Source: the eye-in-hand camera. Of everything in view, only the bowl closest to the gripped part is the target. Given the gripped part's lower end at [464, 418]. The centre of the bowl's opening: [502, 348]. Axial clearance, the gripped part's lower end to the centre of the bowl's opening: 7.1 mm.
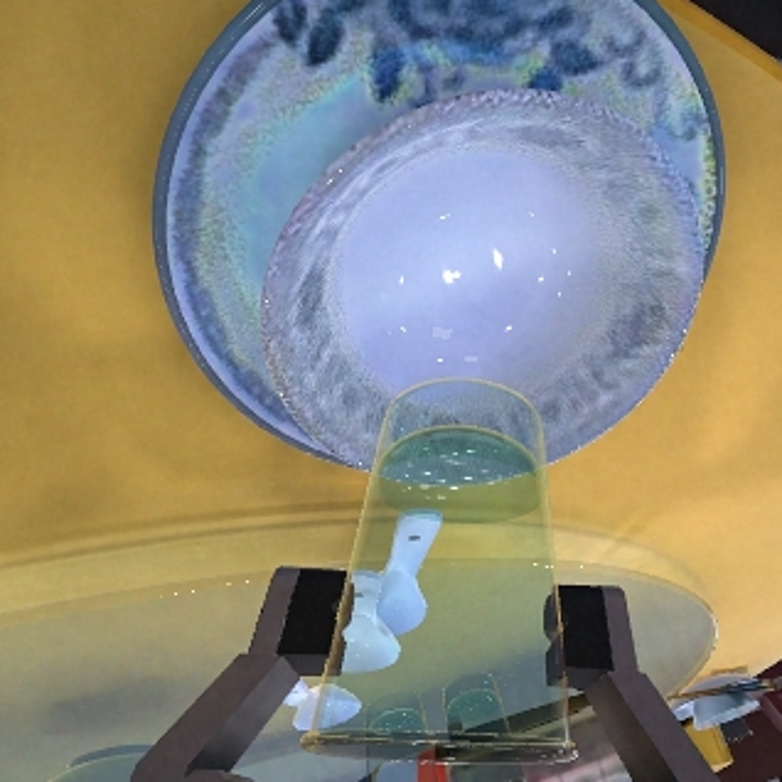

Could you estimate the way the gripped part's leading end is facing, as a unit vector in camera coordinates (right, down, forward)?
[0.03, -0.85, 0.53]
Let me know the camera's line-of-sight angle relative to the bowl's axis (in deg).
41°
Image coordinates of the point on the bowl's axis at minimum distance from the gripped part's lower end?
[510, 365]
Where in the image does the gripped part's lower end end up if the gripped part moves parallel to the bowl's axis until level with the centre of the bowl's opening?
[458, 401]
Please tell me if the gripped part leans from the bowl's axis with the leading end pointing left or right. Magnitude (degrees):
right, 19°
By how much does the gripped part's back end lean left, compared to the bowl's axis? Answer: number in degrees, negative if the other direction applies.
19
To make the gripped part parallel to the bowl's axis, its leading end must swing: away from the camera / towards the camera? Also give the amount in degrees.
away, 9°
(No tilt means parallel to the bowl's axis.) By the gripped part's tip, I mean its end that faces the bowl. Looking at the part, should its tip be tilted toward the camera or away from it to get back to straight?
away
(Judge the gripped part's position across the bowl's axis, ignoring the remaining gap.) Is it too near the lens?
No
